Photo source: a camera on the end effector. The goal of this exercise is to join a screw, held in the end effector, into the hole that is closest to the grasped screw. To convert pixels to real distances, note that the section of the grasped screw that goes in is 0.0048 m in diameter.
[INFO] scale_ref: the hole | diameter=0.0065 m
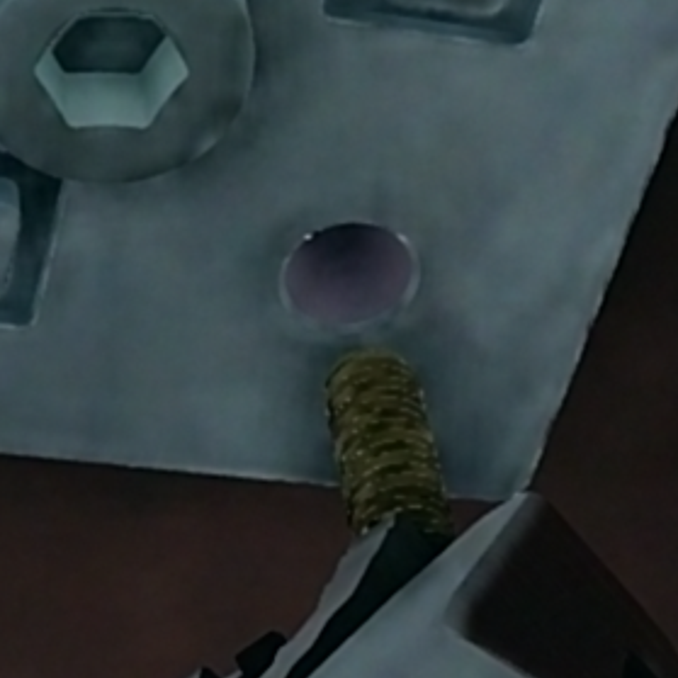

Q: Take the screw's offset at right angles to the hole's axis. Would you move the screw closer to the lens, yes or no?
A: Yes
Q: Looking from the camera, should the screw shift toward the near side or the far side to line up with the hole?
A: Near side
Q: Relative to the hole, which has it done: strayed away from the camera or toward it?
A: away
